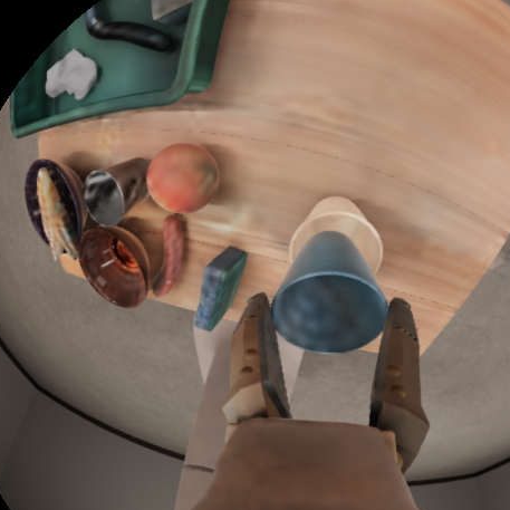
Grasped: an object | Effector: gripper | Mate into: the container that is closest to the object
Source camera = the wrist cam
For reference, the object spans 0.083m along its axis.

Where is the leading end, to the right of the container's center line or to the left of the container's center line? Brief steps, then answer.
Leading end at [329, 252], container at [335, 256]
Gap along the axis ≈ 3.0 mm
Pushed straight in, it lands at [330, 251]
Its miss has a component of 5.9 px to the left
Scale that way ≈ 1.07 px/mm
Offset = 5.9 / 1.07 = 5.5 mm
Answer: left
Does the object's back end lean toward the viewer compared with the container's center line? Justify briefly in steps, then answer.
If it were straight, the object would be seen about 30° from end-on
It's seen about 33° from end-on
Its back end leans 33 - 30 = 3° away from the viewer, so its leading end points toward the viewer
Answer: no
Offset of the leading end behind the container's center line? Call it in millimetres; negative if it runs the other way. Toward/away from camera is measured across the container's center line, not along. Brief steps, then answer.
Leading end at [329, 252], container at [335, 256]
Gap along the axis ≈ 3.0 mm
Pushed straight in, it lands at [330, 251]
Its miss has a component of 4.9 px toward the viewer
Scale that way ≈ 0.92 px/mm
Offset = 4.9 / 0.92 = 5.3 mm
Answer: -5.3
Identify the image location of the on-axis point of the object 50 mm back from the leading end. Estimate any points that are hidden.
[329, 288]
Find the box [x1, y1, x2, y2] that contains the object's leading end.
[304, 230, 355, 273]
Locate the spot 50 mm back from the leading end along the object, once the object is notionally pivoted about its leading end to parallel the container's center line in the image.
[329, 285]
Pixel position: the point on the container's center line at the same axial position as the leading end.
[335, 257]
